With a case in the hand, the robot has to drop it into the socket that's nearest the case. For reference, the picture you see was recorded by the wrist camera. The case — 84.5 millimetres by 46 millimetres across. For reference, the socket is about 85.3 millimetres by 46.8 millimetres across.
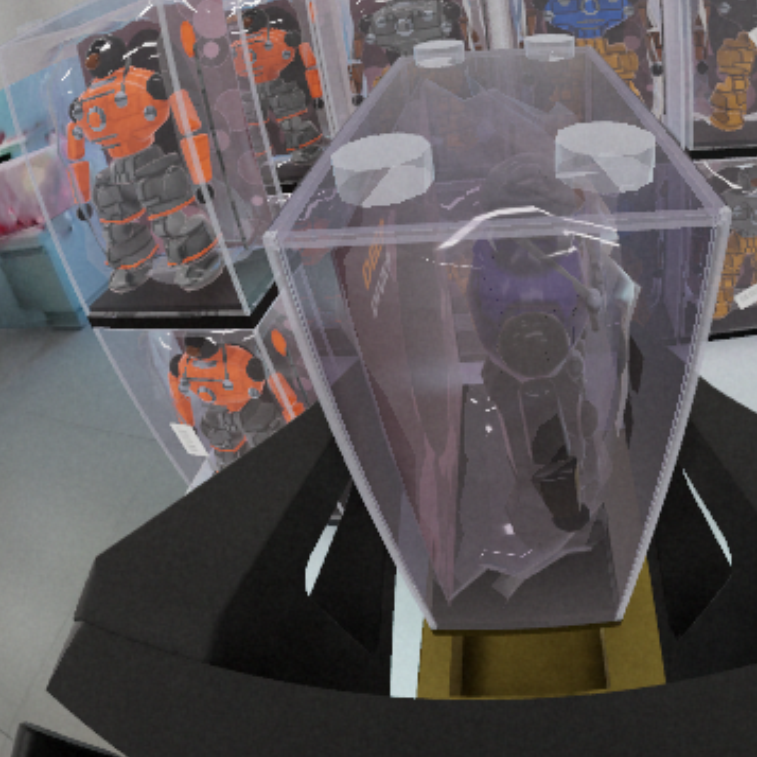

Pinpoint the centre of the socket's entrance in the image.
(525, 578)
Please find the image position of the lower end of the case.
(520, 499)
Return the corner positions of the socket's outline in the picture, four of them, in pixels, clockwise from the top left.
(461, 485), (583, 475), (610, 688), (448, 696)
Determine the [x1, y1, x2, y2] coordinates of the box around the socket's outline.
[448, 475, 610, 696]
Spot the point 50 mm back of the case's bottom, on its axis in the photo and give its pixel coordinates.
(512, 384)
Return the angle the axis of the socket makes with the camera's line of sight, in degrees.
27°
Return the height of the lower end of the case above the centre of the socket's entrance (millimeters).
37.1 mm
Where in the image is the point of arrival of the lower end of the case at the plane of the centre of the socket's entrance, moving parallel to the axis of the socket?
(531, 558)
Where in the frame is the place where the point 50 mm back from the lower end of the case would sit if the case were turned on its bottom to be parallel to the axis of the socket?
(499, 374)
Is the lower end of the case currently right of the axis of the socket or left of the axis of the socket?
right
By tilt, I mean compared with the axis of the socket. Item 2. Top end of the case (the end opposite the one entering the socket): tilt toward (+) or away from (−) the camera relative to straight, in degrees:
5°
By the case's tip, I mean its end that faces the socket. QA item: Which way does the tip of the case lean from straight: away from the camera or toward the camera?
The tip leans 5° away from the camera.
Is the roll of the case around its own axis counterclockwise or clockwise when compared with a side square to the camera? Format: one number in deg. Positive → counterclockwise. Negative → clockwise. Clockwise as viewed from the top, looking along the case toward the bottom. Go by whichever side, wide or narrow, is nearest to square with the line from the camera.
-1
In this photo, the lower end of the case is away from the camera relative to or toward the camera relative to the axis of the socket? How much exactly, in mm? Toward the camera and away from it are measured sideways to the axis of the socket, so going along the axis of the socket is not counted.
away, 7.3 mm
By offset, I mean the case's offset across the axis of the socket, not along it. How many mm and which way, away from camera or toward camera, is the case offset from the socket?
7.3 mm away from the camera.
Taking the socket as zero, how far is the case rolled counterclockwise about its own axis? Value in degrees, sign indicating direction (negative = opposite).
+1
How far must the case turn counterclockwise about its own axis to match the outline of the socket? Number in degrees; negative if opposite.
-1
